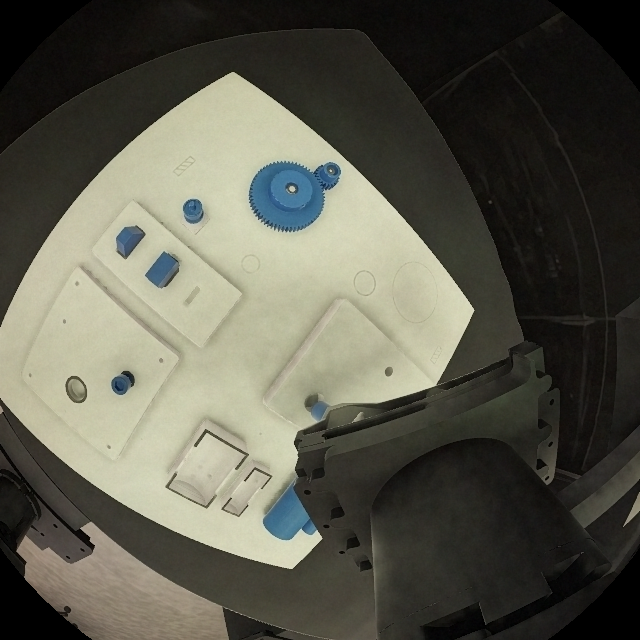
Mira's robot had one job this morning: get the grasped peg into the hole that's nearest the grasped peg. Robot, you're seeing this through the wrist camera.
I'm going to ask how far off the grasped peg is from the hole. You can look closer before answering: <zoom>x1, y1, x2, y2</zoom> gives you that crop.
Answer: <zoom>250, 380, 350, 480</zoom>
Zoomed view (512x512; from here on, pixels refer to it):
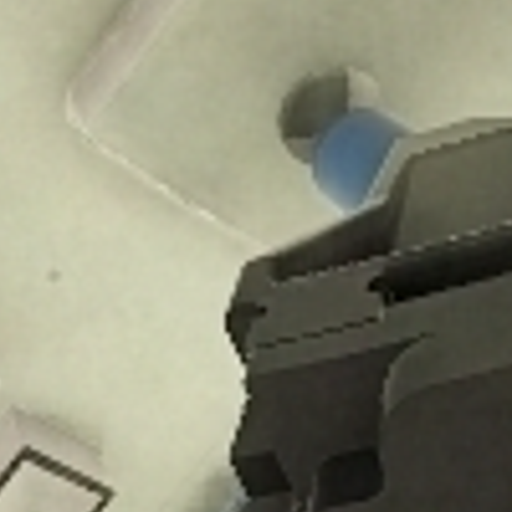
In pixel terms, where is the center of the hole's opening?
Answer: (330, 117)
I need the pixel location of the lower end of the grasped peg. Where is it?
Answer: (361, 158)
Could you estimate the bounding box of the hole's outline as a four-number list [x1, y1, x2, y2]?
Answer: [279, 66, 380, 167]
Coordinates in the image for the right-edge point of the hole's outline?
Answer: (381, 110)
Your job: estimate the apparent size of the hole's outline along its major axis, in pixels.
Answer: 108
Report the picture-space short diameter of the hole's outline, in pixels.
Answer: 94
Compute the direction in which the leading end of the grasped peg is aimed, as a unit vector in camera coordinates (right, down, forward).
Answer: [-0.36, 0.05, 0.93]
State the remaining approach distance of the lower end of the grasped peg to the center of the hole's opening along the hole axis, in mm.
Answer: 12 mm
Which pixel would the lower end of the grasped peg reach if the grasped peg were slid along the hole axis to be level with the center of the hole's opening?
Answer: (334, 134)
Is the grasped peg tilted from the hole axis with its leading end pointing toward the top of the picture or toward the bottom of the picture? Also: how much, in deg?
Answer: 4.7° down
